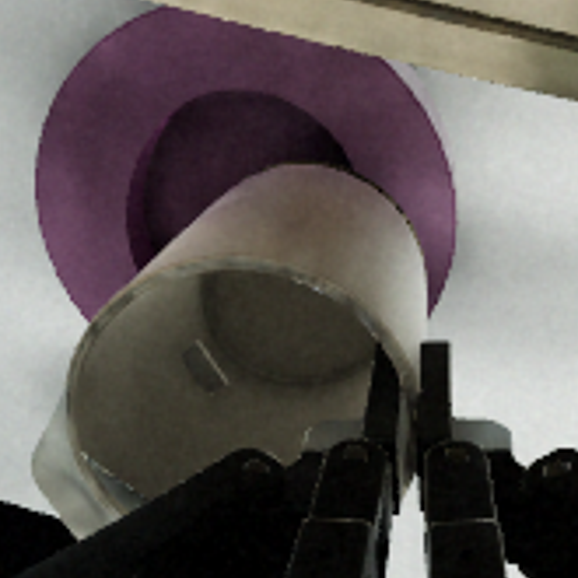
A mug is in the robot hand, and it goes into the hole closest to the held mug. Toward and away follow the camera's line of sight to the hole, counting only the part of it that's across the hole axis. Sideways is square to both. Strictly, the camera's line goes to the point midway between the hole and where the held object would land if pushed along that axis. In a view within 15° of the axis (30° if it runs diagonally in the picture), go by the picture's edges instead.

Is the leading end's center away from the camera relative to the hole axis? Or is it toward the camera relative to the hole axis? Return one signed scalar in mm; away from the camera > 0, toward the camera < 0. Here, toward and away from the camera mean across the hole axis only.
7
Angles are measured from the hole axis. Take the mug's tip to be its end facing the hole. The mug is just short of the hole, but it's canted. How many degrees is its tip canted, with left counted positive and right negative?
-3°
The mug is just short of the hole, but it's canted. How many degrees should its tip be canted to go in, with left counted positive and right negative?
+3°
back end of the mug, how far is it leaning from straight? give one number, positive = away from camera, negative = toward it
-5°
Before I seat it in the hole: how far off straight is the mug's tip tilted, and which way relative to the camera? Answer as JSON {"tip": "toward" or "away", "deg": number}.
{"tip": "away", "deg": 5}
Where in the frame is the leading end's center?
[301, 283]
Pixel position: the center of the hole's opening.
[234, 217]
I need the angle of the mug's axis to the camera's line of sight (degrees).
21°
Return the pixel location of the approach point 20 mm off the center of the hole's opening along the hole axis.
[219, 238]
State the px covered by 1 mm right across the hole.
3.1
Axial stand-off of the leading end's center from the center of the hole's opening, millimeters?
Hard to tell at this size: probably 0 to 29 mm. A closer look would settle it.
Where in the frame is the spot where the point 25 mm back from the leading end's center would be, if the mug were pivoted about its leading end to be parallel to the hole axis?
[287, 316]
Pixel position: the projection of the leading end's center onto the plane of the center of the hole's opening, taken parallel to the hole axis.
[304, 276]
